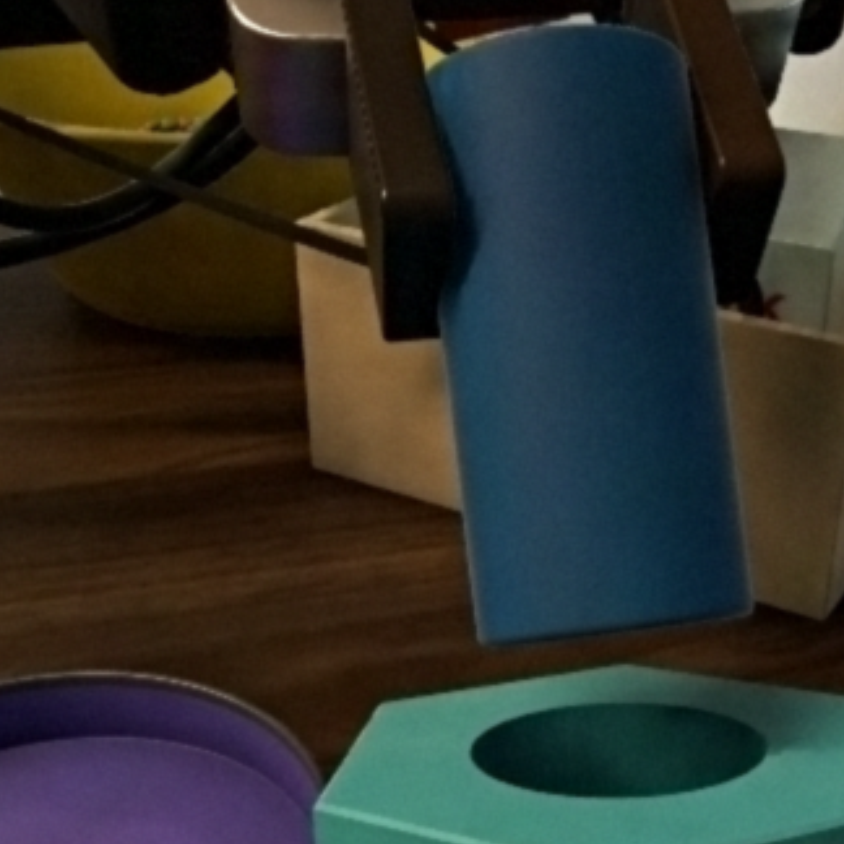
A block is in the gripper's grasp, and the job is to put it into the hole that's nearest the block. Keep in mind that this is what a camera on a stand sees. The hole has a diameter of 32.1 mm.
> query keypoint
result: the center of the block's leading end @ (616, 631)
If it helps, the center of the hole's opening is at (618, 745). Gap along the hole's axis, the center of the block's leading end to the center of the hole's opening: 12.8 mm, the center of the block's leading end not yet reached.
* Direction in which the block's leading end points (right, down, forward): [0.12, 0.99, -0.01]
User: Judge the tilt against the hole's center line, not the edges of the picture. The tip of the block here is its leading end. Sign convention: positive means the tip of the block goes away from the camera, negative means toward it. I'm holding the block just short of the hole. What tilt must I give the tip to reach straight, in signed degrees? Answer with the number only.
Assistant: 13
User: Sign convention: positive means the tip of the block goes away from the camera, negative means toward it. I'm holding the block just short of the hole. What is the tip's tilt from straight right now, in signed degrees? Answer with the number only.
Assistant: -13
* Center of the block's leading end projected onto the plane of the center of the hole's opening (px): (619, 746)
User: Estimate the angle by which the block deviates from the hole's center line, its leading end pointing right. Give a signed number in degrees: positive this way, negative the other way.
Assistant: 6
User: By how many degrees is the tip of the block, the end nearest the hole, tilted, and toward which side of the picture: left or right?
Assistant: 6° to the right
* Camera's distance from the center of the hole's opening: 15.5 cm
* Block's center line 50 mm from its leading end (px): (559, 166)
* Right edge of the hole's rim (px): (766, 743)
